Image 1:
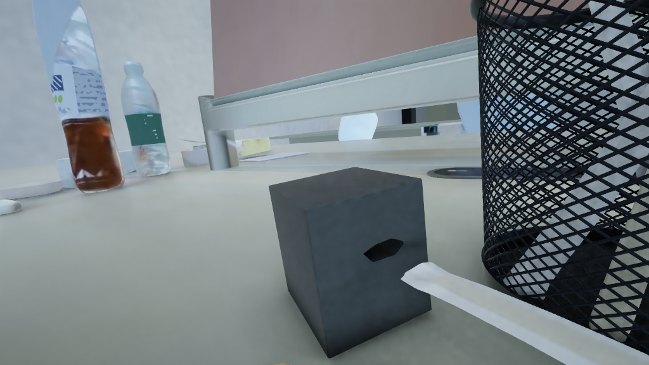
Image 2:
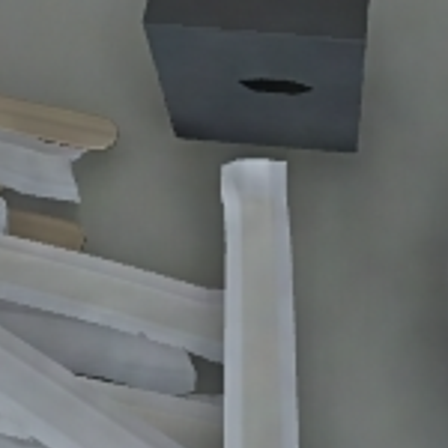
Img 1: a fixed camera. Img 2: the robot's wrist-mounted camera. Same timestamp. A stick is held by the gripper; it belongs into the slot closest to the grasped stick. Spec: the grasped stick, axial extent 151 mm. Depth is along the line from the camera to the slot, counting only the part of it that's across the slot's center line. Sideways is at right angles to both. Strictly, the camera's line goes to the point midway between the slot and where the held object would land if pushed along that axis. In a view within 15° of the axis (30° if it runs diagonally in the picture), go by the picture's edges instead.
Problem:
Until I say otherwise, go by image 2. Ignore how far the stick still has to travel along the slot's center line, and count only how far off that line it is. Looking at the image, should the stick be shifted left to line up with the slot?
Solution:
No

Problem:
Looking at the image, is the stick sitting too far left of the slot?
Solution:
Yes

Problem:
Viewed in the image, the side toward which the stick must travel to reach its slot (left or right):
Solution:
Right

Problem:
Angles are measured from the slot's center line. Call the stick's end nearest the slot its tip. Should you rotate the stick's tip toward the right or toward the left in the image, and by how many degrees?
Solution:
Toward the right, 9°

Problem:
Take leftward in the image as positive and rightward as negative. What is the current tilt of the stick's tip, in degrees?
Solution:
9°
